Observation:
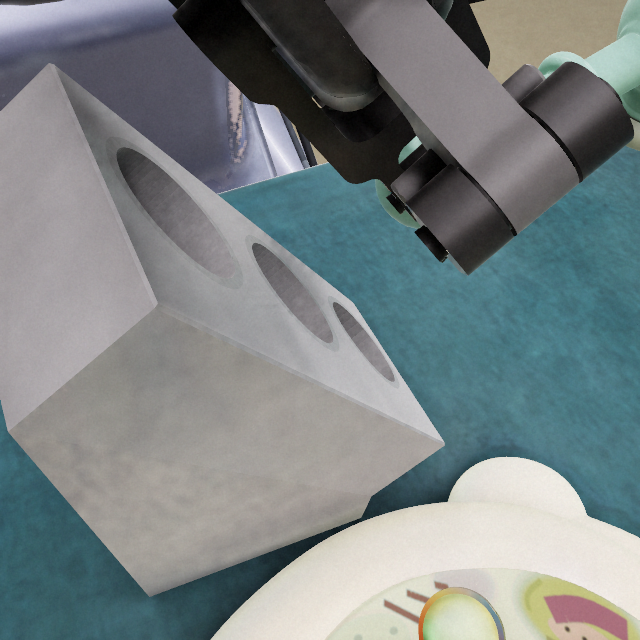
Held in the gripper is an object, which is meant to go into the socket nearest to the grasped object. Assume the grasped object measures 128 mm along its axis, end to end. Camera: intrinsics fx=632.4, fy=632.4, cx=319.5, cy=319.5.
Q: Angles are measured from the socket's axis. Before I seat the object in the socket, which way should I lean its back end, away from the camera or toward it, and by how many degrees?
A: Toward the camera, by 18 degrees.

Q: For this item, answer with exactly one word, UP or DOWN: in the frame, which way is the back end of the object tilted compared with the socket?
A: DOWN

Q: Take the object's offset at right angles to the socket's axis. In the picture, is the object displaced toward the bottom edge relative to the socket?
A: No

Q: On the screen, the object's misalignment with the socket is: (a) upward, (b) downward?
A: (a) upward

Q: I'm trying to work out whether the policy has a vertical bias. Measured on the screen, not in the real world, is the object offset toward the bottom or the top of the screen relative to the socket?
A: Top

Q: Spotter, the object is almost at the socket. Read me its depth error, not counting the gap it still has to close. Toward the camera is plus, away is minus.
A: -12.8 mm

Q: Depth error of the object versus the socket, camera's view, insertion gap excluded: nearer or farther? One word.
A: farther
